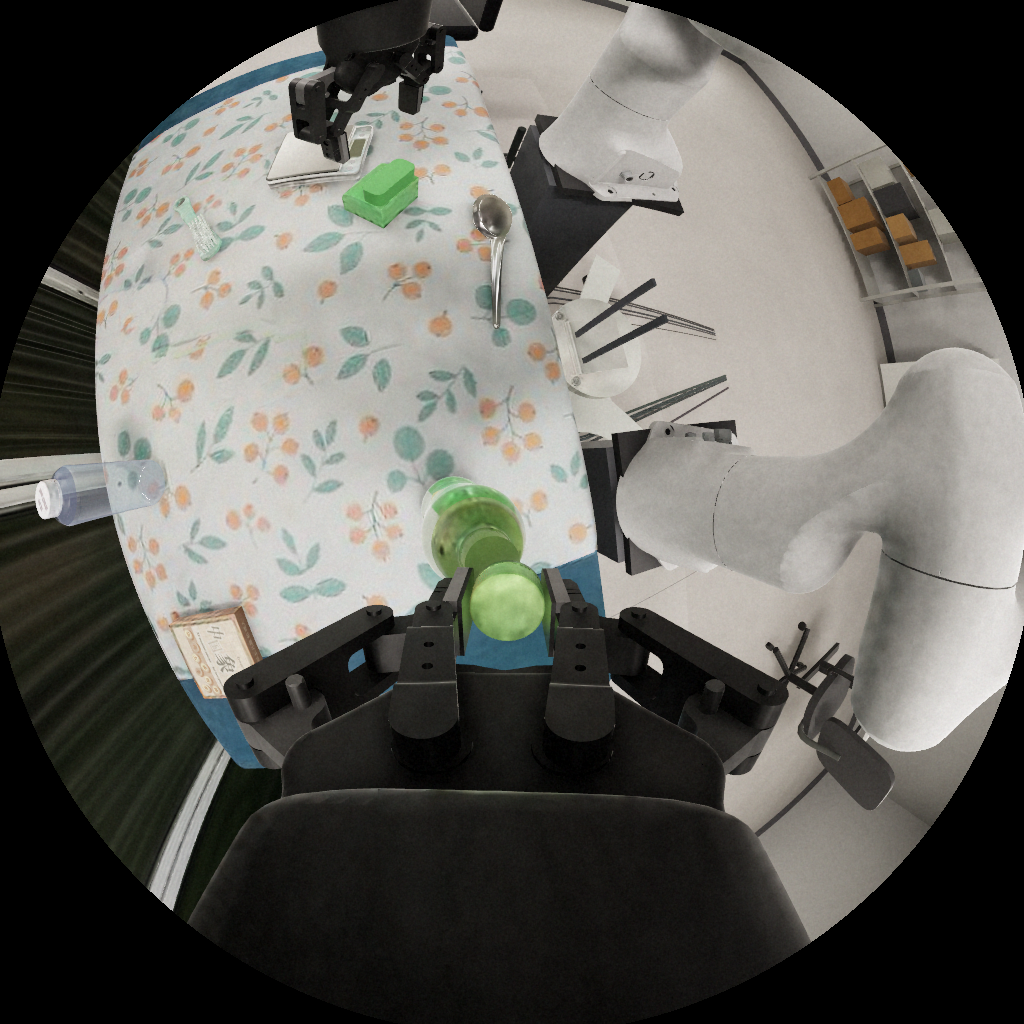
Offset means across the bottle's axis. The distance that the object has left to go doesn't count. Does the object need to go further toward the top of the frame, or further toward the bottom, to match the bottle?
Further toward the top

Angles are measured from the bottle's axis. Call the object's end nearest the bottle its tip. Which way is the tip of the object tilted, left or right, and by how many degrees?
Right, 14 degrees

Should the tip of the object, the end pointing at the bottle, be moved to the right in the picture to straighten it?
No

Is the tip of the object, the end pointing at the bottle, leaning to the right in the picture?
Yes

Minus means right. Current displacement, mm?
-4.5 mm
